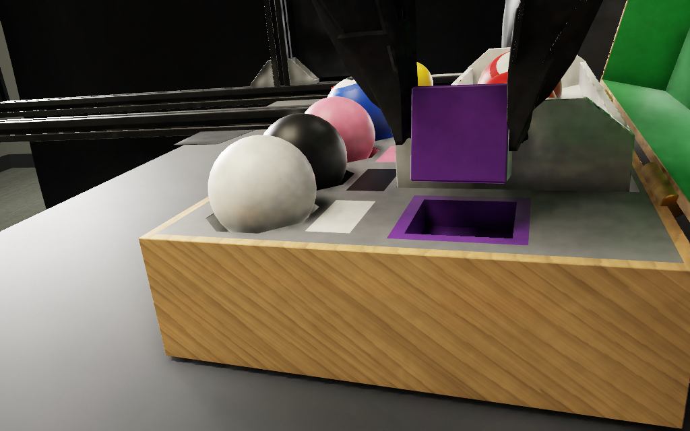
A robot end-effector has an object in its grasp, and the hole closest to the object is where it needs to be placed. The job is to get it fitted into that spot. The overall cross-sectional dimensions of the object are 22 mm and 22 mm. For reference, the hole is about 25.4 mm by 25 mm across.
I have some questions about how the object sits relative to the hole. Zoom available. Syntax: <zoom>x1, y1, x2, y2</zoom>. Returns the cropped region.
<zoom>300, 30, 570, 300</zoom>
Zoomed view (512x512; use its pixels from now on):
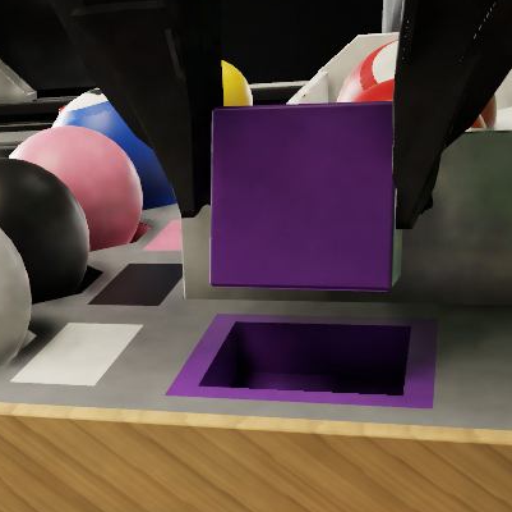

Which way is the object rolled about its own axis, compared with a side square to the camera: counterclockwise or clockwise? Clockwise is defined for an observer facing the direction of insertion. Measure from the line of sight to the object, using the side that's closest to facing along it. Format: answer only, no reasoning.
Clockwise

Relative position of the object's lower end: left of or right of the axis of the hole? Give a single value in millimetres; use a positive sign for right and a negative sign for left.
0.1

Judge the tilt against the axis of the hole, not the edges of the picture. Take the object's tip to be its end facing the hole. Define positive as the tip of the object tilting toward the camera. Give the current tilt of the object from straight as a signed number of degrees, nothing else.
13

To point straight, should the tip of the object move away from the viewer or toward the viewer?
away

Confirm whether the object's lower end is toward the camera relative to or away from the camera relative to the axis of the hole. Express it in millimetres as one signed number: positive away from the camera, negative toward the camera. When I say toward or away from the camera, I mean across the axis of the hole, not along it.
0.2

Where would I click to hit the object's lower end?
(309, 283)

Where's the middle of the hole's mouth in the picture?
(309, 354)

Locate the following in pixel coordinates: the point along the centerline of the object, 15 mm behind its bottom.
(312, 166)

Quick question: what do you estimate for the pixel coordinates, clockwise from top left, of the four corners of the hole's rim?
(235, 321), (413, 326), (401, 396), (194, 385)

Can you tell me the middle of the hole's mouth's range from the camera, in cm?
14.2 cm

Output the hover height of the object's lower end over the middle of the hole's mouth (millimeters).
9.9 mm

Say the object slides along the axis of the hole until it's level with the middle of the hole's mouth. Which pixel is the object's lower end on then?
(310, 354)
